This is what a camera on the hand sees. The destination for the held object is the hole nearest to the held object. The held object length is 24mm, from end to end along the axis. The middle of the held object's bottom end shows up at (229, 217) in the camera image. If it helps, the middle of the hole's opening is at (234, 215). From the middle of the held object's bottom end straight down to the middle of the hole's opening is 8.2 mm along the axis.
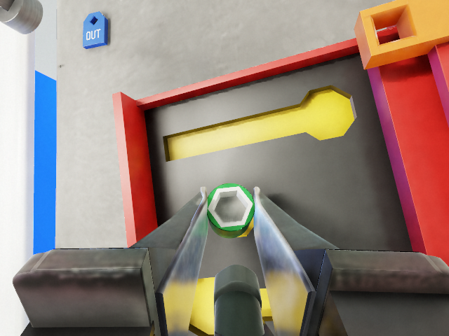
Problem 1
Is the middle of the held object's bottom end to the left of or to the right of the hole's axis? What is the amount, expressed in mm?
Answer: 1 mm left
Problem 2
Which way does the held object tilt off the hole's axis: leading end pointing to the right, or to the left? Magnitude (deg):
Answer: 15 degrees left
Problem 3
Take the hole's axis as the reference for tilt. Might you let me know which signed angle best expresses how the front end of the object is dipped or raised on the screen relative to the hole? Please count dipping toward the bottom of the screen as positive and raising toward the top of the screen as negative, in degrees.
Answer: +16°
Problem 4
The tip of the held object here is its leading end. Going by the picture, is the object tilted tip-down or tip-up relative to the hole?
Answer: tip-down
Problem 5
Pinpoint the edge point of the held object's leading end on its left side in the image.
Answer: (208, 215)
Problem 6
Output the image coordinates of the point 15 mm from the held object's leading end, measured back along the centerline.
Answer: (230, 210)
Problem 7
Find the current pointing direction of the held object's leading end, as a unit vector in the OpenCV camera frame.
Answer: [0.00, 0.37, 0.93]
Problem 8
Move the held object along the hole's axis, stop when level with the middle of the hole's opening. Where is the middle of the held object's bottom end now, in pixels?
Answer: (233, 216)
